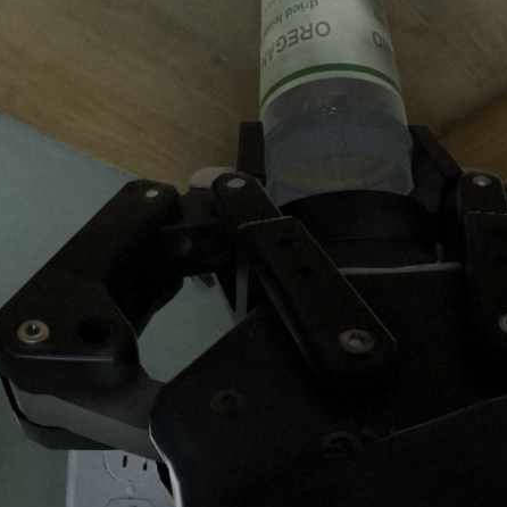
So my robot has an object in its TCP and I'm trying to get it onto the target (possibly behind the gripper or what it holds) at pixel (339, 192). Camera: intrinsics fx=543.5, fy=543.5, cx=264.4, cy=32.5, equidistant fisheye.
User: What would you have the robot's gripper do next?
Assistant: Move the object 3.0 mm towards the camera. Then guide it straight on.

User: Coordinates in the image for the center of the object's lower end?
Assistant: x=343, y=232

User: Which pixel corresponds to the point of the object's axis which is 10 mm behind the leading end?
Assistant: x=346, y=264

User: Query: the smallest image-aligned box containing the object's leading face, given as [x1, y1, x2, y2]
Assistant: [253, 188, 431, 265]

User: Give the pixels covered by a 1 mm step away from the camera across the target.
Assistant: 1.6

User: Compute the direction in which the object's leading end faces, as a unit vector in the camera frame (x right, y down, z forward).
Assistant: [-0.01, -0.69, 0.72]

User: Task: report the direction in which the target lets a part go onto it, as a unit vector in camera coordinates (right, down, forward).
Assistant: [0.00, -0.69, 0.72]

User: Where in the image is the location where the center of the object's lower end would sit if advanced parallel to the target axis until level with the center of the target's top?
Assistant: x=340, y=196

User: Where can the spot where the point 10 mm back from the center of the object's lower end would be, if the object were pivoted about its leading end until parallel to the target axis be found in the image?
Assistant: x=346, y=264
